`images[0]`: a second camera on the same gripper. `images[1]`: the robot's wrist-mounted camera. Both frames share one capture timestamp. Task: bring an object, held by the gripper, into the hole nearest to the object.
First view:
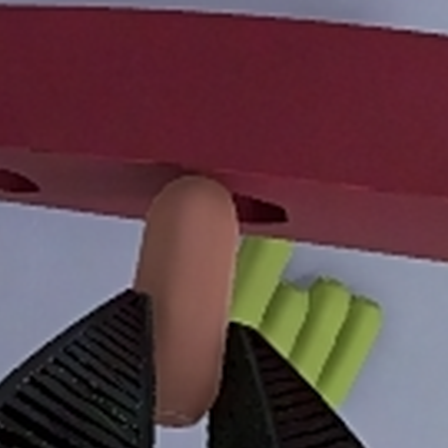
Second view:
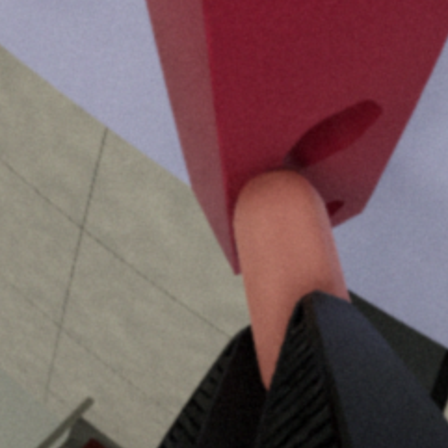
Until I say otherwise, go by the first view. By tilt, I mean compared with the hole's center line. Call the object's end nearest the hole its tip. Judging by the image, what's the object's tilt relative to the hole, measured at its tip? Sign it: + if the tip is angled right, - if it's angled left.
-2°

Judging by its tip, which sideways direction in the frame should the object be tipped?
Right

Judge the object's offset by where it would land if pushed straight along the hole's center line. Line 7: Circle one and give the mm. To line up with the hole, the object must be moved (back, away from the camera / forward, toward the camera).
Back, away from the camera, 15 mm

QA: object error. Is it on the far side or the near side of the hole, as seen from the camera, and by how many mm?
Near side, 15 mm

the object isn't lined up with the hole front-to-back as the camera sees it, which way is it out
forward, toward the camera

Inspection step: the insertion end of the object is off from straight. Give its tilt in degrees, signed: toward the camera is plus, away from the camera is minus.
-17°

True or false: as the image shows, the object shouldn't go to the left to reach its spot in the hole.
True

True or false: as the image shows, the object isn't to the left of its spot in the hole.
False

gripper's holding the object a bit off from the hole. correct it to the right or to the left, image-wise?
to the right
